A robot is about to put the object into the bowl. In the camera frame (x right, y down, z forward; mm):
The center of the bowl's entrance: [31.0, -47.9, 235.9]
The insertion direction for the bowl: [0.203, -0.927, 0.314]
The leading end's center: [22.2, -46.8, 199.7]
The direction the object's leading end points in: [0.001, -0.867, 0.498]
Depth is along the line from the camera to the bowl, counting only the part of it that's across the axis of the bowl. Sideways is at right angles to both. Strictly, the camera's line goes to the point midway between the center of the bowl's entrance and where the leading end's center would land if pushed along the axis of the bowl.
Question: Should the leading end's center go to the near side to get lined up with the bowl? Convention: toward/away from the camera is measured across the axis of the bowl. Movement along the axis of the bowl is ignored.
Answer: No

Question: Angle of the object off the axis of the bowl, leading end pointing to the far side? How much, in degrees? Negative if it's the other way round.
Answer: 11

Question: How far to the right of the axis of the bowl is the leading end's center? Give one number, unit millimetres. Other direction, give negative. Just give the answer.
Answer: -5.5

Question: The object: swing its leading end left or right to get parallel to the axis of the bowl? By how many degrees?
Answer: 12° right
